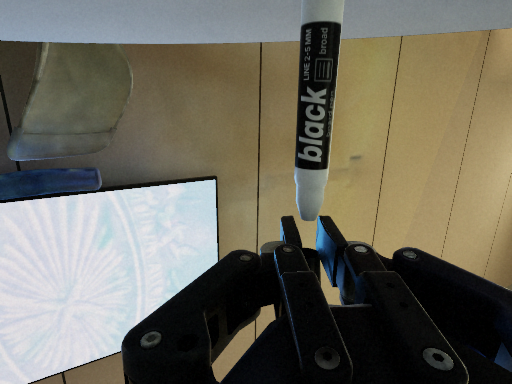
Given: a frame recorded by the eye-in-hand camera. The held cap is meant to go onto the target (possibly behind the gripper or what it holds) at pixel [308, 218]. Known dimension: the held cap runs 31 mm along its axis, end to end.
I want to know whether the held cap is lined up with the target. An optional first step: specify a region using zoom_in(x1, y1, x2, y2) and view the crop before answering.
zoom_in(250, 180, 350, 280)
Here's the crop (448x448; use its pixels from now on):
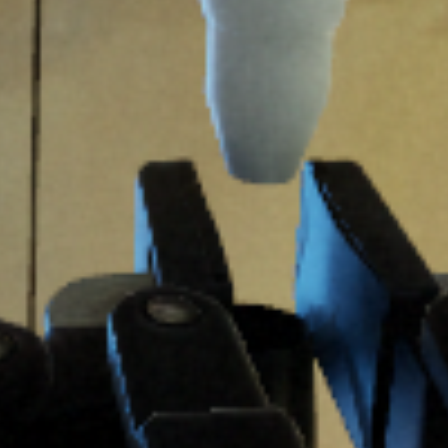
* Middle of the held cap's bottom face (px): [250, 325]
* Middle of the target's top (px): [260, 172]
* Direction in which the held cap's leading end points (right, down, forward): [0.02, -0.98, -0.19]
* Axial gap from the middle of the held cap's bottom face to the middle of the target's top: 19.1 mm
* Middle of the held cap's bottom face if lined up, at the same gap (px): [251, 315]
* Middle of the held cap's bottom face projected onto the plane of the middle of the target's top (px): [260, 180]
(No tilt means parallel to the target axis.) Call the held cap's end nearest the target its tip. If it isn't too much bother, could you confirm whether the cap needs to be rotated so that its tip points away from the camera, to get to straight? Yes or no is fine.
No
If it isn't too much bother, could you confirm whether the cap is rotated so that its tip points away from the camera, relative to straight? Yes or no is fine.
Yes
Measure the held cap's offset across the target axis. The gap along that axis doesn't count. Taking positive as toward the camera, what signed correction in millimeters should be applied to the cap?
-2.5 mm
